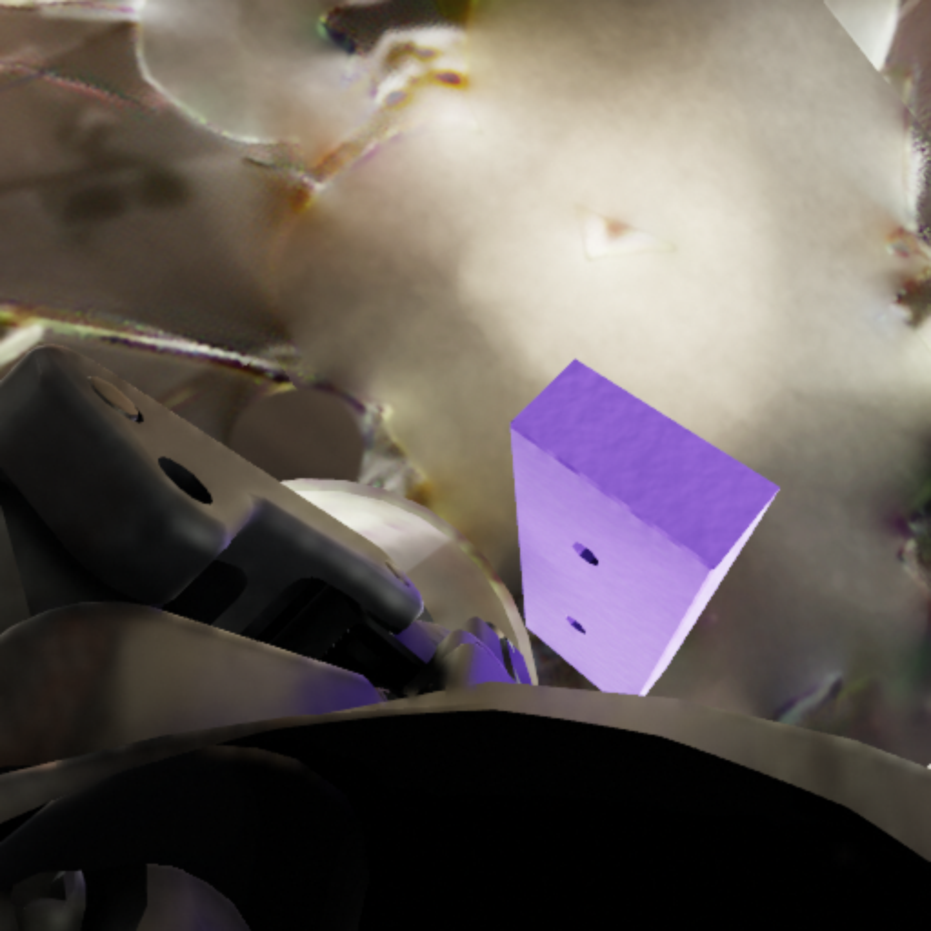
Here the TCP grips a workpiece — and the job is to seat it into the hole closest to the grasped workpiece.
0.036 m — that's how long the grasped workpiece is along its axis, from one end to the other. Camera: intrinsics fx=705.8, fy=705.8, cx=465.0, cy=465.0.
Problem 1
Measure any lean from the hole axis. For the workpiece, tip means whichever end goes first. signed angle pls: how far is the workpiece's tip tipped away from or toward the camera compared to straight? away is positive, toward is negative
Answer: +7.7°
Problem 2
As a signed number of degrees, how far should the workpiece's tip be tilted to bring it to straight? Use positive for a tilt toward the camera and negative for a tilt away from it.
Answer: +7.7°
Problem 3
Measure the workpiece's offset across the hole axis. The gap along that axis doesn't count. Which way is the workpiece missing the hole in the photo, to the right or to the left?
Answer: It's missing it to the left.
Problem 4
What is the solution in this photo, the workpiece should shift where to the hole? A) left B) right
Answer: B
